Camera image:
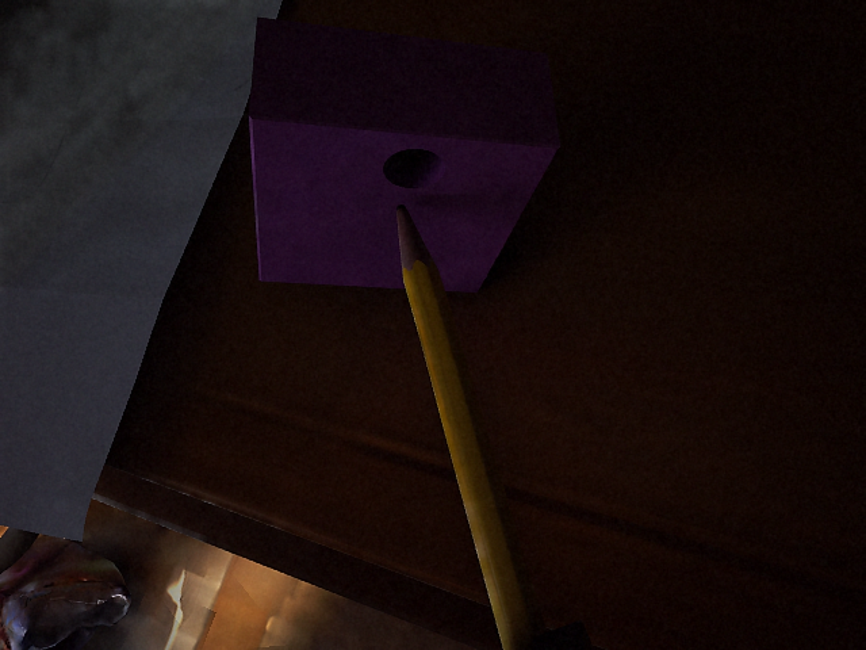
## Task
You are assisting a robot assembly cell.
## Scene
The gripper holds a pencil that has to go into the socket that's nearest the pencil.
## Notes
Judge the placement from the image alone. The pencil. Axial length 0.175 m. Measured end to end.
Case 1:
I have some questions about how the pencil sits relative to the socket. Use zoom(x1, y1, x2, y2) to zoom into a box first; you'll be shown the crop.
zoom(280, 150, 500, 370)
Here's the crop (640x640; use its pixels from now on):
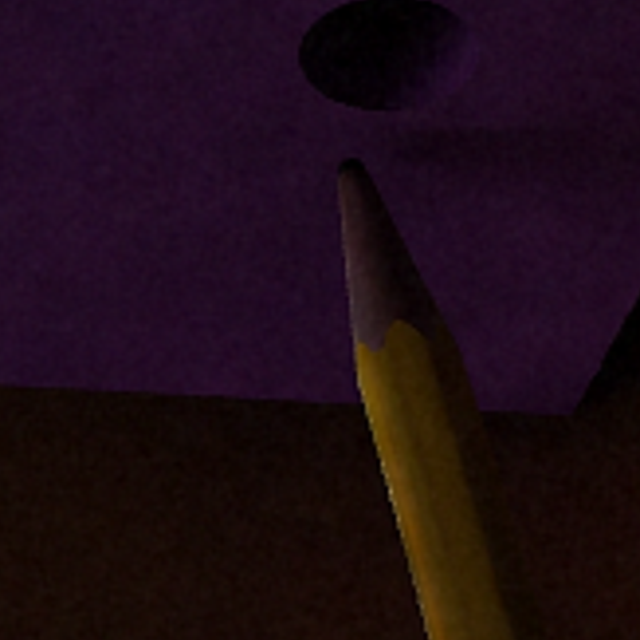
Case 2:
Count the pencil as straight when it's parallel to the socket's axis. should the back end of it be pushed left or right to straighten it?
left
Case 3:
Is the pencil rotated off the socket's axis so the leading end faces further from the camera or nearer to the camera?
further
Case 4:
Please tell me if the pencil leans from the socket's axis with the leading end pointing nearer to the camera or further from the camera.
further
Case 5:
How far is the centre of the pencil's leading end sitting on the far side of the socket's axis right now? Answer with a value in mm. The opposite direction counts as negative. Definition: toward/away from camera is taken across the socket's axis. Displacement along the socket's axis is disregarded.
9.5
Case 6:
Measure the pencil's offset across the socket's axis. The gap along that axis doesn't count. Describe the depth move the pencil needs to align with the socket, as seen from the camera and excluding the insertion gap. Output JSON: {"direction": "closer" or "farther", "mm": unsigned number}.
{"direction": "closer", "mm": 9.5}
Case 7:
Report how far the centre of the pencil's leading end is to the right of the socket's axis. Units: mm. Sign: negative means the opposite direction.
-3.0
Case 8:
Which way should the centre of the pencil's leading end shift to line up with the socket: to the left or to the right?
right
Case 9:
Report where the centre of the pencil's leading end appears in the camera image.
(348, 161)
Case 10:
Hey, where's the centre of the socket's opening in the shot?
(389, 55)
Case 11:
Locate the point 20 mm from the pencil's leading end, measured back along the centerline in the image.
(416, 402)
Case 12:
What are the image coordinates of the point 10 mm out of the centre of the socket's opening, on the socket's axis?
(394, 184)
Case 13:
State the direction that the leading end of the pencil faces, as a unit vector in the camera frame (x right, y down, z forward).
[-0.24, -0.87, 0.43]
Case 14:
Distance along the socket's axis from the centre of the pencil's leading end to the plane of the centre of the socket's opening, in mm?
1.8 mm
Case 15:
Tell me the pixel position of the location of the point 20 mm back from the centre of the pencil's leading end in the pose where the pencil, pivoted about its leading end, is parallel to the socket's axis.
(355, 417)
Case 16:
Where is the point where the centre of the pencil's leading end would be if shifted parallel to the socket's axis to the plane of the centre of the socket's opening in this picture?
(348, 139)
